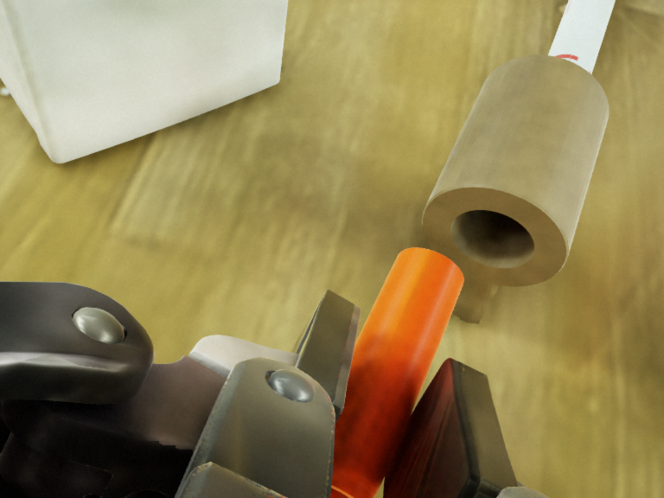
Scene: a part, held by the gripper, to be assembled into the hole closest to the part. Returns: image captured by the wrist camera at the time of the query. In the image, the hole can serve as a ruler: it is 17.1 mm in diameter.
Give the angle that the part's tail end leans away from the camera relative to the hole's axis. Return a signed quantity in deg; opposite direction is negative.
+3.5
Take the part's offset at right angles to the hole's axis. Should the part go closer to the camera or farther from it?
Closer
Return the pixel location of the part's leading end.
[430, 269]
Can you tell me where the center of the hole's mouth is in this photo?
[491, 240]
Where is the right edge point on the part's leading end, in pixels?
[463, 282]
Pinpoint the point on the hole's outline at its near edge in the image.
[503, 214]
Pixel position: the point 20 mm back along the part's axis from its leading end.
[392, 354]
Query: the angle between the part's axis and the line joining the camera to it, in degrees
58.7
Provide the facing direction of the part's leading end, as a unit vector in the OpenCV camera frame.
[0.42, -0.77, 0.49]
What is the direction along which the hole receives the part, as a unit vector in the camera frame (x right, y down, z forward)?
[0.41, -0.74, 0.54]
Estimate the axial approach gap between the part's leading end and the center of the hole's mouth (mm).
11
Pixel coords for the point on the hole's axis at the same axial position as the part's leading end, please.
[475, 280]
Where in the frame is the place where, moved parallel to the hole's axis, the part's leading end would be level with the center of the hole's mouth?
[447, 230]
